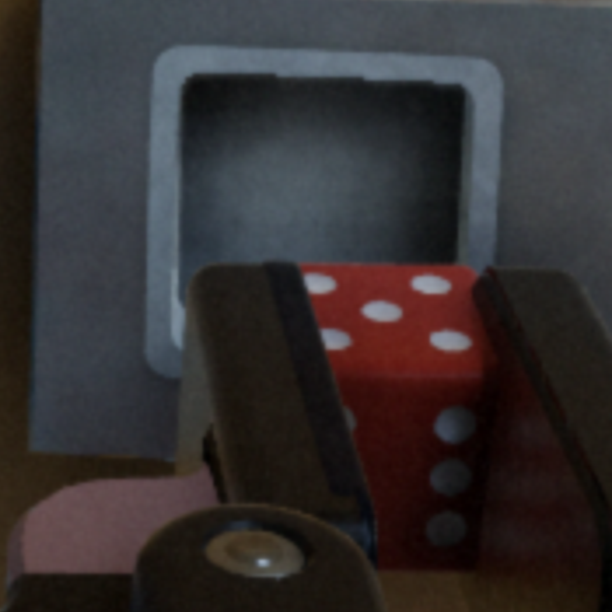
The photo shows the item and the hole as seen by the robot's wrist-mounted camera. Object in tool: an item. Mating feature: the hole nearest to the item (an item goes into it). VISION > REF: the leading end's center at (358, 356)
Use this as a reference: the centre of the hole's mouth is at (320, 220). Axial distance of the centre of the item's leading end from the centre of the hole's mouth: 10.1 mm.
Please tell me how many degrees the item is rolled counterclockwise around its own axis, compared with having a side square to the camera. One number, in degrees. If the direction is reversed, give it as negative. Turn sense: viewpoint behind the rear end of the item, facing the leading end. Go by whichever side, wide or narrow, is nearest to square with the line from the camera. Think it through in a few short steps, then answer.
Across its leading end, its midline runs from (248, 355) to (468, 358)
Square to the camera, that would run from (251, 384) to (466, 329)
So it's rolled about 17° clockwise
Answer: -17

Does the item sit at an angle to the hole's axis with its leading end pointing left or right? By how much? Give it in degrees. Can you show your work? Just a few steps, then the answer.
Leading end at (358, 356)
10 mm back along its center line: (379, 432)
If it were straight, that would be at (363, 408)
The difference has a component of 14.1 px right
At about 15.41 px/mm, that's 14.1 / 15.41 = 0.9 mm
Its rear end leans asin(0.9 / 10) = 5° that way, so its leading end points left
Answer: Left, 5 deg

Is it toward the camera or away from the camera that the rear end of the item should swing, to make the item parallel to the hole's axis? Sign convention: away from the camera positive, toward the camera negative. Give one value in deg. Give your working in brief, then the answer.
If it were straight, the item would be seen about 19° from end-on
It's seen about 30° from end-on
Its rear end leans 30 - 19 = 11° away from the camera, so its leading end points toward the camera
Answer: -11

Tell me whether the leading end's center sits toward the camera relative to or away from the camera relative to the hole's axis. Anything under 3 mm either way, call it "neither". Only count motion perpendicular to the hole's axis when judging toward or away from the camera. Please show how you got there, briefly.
Leading end at (358, 356), hole at (320, 220)
Gap along the axis ≈ 10.1 mm
Pushed straight in, it lands at (354, 310)
Its miss has a component of 92.0 px away from the camera
Scale that way ≈ 13.22 px/mm
Offset = 92.0 / 13.22 = 7.0 mm
Answer: Away

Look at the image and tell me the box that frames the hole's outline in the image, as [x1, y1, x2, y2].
[170, 71, 476, 367]

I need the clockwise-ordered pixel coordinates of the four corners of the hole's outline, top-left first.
(178, 71), (476, 83), (461, 367), (170, 353)

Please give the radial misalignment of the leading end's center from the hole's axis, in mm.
7.2 mm
